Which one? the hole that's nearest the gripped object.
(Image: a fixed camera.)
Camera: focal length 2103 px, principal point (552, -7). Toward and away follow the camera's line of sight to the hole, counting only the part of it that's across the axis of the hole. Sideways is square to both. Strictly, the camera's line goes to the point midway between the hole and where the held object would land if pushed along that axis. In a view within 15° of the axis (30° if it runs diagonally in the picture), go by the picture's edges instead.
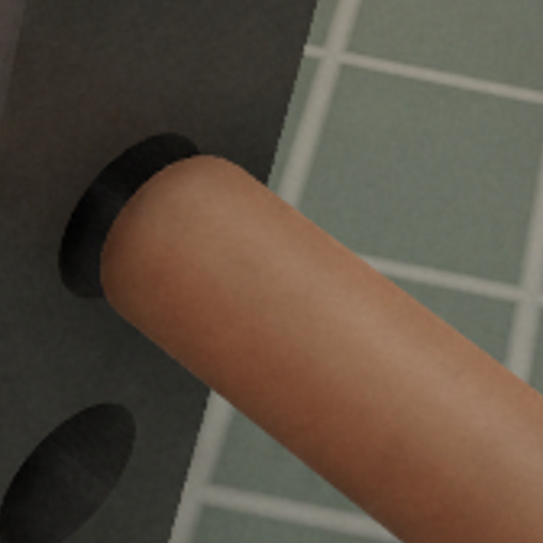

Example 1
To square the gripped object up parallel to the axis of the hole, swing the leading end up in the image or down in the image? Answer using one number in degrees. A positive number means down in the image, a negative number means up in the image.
2
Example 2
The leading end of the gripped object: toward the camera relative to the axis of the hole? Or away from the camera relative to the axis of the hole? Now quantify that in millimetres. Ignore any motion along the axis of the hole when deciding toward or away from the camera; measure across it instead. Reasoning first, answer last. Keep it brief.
Leading end at (150, 216), hole at (132, 216)
Gap along the axis ≈ 2.3 mm
Pushed straight in, it lands at (131, 203)
Its miss has a component of 8.8 px toward the camera
Scale that way ≈ 6.28 px/mm
Offset = 8.8 / 6.28 = 1.4 mm
Final answer: toward, 1.4 mm
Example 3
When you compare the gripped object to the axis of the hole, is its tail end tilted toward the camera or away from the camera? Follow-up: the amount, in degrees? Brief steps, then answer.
Leading end at (150, 216)
30 mm back along its center line: (414, 423)
If it were straight, that would be at (412, 407)
The difference has a component of 13.0 px away from the camera
At about 4.97 px/mm, that's 13.0 / 4.97 = 2.6 mm
Its tail end leans asin(2.6 / 30) = 5° that way, so its leading end points toward the camera
Final answer: away, 5 degrees
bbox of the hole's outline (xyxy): [58, 133, 202, 298]
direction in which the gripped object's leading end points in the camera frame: [-0.78, -0.51, 0.37]
